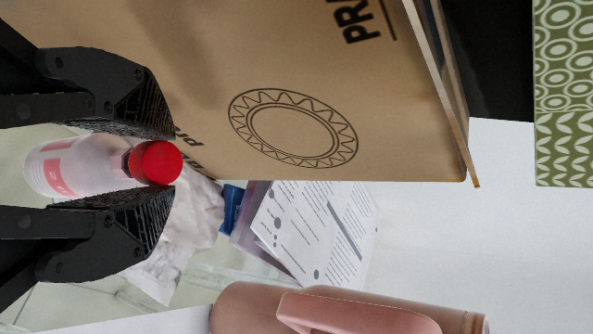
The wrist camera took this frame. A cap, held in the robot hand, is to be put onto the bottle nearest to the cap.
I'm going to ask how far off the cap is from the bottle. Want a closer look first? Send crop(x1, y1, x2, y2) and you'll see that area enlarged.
crop(90, 130, 200, 240)
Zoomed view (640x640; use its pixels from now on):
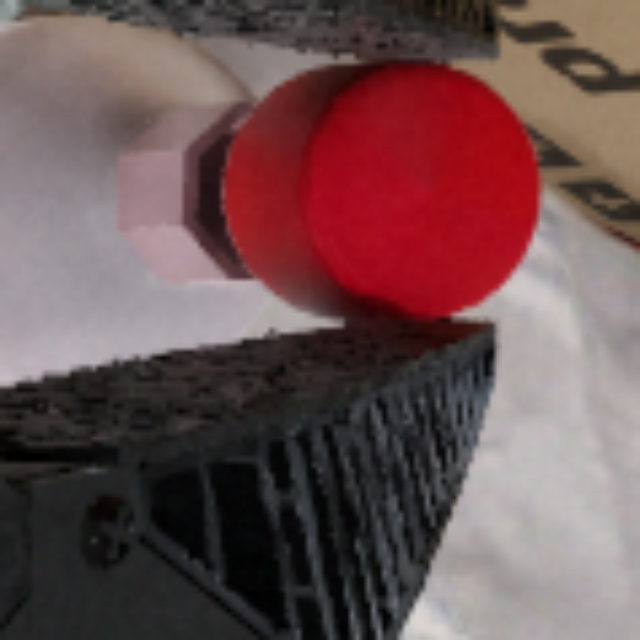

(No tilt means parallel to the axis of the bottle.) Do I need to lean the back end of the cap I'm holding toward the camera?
No.

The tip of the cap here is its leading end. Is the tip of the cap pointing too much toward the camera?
No

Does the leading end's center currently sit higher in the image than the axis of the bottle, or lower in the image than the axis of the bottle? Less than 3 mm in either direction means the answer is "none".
none

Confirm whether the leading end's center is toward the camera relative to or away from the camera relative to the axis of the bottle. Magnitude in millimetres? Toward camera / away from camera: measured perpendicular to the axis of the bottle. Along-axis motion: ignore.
toward, 3.2 mm

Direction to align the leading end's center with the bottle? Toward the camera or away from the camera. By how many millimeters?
away, 3.2 mm

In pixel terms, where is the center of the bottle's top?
(269, 192)

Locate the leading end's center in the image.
(344, 192)

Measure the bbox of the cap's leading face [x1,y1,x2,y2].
[216, 64, 461, 320]

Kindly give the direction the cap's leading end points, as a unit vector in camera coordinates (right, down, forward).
[-0.77, 0.01, 0.63]

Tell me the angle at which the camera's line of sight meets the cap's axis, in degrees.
28 degrees

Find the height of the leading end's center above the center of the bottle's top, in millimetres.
17.1 mm

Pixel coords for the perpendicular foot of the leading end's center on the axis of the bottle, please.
(375, 185)
